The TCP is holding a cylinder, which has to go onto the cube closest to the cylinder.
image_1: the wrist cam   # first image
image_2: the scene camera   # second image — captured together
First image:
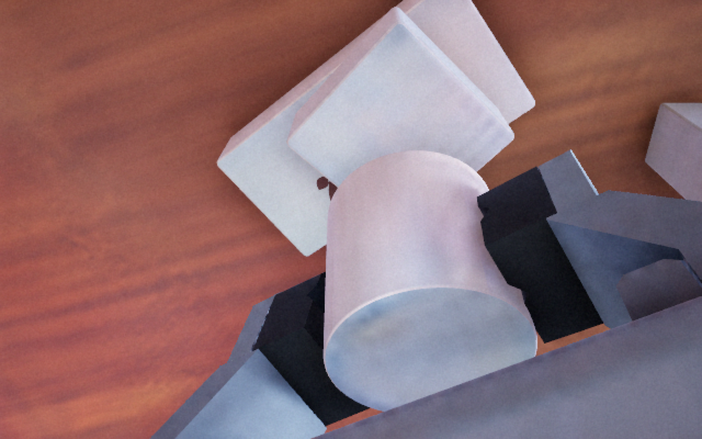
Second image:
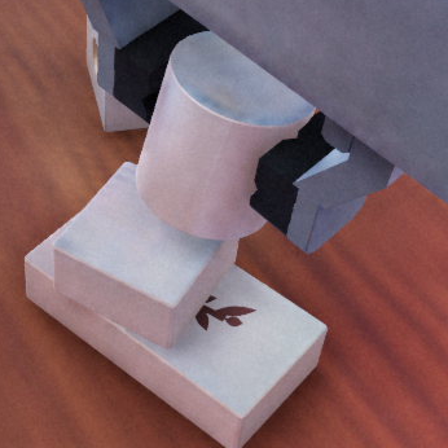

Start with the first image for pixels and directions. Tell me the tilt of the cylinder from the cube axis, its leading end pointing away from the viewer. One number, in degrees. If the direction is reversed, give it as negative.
-11

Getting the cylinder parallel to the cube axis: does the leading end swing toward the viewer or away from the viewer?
Away

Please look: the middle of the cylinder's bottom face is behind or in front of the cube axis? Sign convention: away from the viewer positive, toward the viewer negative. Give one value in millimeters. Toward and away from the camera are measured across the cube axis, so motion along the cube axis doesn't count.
12
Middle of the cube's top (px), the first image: [399, 140]
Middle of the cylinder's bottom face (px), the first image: [409, 218]
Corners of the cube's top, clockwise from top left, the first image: [399, 17], [518, 137], [399, 241], [282, 143]
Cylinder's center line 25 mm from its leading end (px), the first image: [425, 331]
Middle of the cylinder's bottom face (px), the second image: [203, 189]
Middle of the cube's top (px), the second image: [149, 228]
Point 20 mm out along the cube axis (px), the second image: [154, 161]
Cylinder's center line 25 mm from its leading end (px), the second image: [238, 95]
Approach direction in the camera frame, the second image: [-0.03, 0.67, 0.75]
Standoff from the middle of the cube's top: 8 mm
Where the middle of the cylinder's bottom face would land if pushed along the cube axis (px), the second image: [200, 215]
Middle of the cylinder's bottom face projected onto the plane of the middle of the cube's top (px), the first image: [406, 197]

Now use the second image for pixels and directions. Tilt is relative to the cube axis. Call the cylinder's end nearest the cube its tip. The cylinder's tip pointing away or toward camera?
toward

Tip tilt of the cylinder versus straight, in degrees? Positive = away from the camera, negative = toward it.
-5°
